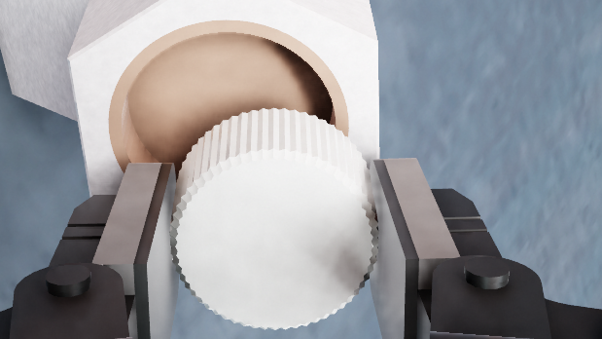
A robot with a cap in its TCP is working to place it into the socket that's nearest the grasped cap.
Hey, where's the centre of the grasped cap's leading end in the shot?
[274, 197]

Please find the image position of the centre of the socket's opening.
[228, 129]

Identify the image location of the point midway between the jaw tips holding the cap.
[274, 236]

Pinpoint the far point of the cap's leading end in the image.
[271, 281]

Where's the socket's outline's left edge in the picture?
[121, 126]

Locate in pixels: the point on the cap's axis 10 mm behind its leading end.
[274, 231]

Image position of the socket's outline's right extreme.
[335, 132]

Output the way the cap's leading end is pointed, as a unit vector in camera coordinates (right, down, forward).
[0.00, -0.38, 0.93]

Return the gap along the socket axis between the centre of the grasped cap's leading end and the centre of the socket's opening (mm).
2 mm

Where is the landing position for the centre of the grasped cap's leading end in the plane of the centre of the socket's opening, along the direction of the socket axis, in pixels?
[274, 189]

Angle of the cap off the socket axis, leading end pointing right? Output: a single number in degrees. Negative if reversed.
+1

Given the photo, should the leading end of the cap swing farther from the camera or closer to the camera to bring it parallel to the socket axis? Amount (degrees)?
Closer, 5°

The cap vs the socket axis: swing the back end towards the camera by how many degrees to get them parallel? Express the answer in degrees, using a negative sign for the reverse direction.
-5

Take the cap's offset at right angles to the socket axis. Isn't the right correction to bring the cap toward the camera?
Yes
